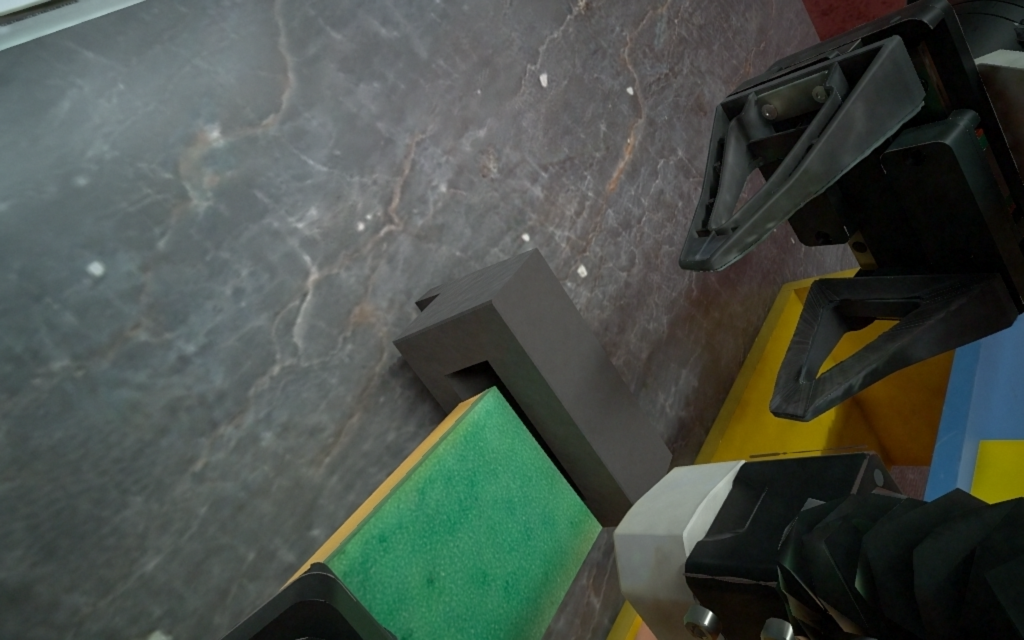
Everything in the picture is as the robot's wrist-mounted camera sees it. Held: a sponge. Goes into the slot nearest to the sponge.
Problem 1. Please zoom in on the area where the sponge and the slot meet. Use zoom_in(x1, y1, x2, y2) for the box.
zoom_in(250, 200, 690, 640)
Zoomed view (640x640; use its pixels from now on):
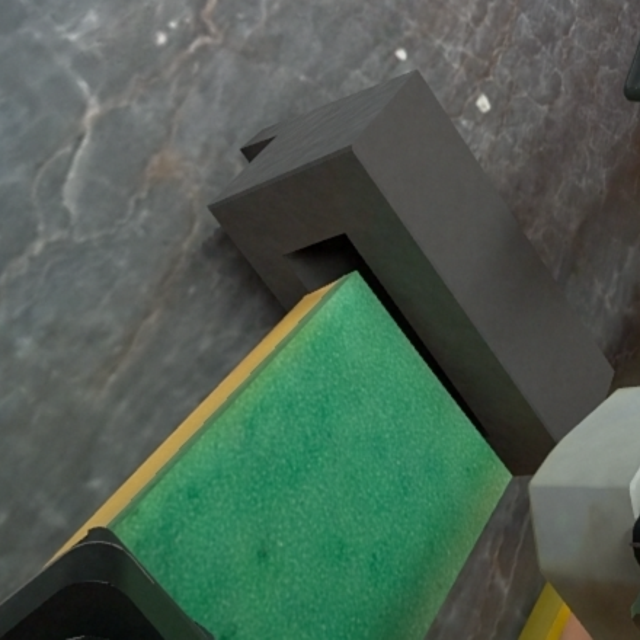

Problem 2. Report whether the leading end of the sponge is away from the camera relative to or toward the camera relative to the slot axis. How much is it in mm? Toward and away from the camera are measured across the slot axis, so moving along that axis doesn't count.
away, 2.4 mm

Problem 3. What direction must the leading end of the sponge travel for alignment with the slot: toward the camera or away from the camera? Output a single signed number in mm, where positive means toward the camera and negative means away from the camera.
2.4

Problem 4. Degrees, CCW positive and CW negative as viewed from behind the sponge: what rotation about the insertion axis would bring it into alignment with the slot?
-7°

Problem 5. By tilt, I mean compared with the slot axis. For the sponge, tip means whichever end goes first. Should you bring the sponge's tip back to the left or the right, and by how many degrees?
The left, 5°

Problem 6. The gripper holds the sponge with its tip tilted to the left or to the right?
The tip is tilted to the right.

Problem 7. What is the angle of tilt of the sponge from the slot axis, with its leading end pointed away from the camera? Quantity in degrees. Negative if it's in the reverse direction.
0

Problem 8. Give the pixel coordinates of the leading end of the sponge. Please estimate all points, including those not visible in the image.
(408, 383)

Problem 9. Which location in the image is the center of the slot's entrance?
(387, 346)

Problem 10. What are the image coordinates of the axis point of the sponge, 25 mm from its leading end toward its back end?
(359, 451)

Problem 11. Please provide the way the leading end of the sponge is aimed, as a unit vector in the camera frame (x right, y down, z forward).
[0.50, -0.49, 0.71]

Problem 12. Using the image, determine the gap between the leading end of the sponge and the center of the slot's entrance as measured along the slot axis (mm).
4.7 mm

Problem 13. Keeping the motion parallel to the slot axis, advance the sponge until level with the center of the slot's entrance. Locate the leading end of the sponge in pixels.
(415, 370)
